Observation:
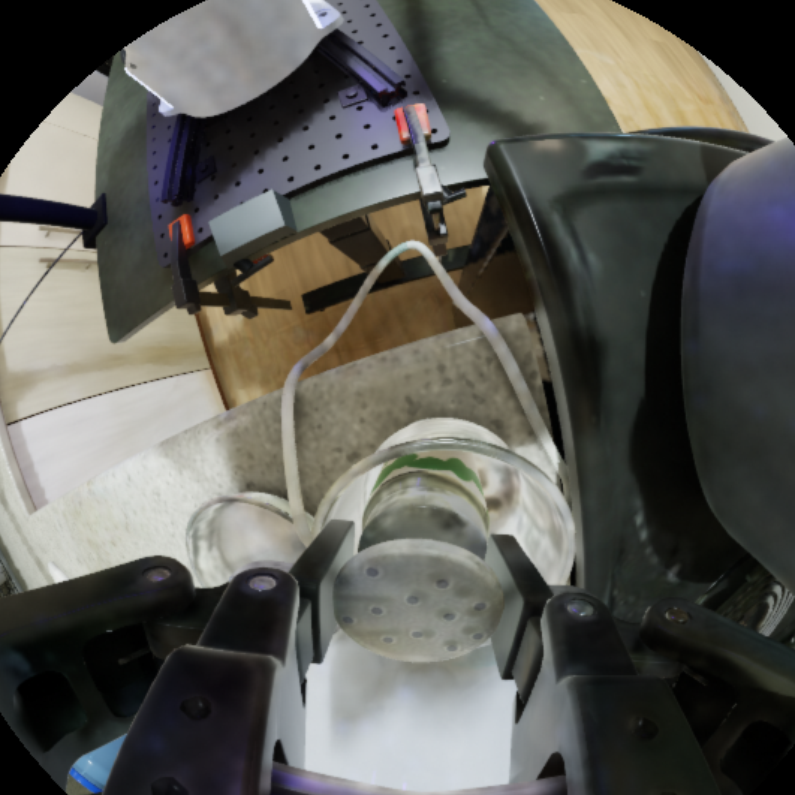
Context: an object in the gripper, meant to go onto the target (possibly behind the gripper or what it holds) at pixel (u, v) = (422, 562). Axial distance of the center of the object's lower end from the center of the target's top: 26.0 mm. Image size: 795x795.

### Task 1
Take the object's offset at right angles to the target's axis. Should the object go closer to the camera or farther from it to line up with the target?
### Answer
Farther
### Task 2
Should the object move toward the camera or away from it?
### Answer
away
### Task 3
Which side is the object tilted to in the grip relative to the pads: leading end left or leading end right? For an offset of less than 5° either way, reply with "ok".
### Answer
ok
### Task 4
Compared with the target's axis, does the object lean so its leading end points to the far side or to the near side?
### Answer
Near side
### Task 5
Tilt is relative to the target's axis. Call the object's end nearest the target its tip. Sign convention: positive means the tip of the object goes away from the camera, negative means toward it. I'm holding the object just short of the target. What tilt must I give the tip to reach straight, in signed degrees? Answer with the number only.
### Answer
2.5
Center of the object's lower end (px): (417,602)
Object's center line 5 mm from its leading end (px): (416,618)
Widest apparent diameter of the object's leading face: 167 px
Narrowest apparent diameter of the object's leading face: 112 px
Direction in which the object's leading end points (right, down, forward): [0.07, -0.35, 0.93]
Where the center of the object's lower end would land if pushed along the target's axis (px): (423,541)
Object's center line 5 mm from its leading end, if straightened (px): (415,617)
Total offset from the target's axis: 8.1 mm
